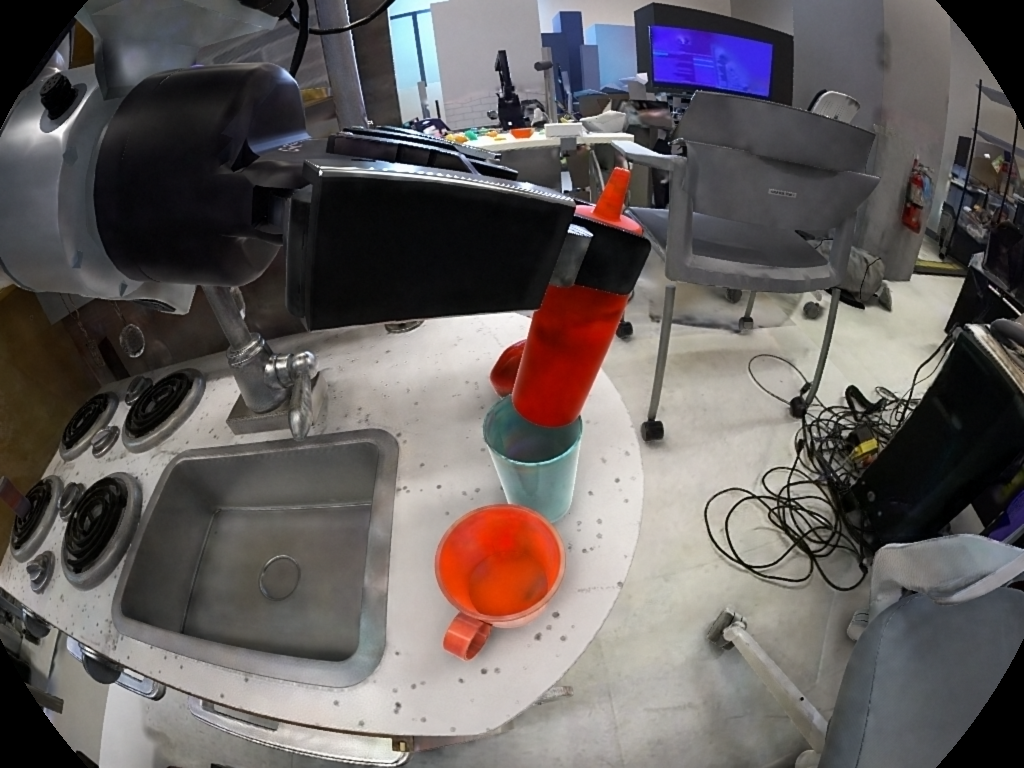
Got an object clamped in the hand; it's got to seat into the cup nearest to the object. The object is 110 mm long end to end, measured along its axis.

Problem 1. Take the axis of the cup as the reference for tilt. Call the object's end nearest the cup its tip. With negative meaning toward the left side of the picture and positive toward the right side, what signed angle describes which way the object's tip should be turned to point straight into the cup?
+13°
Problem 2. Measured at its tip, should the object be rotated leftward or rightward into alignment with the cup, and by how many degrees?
Rightward, 13°
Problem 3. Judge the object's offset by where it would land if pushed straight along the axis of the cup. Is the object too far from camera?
Yes
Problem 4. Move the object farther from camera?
No
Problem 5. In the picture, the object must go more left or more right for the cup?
More left
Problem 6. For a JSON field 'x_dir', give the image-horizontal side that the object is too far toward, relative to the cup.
right
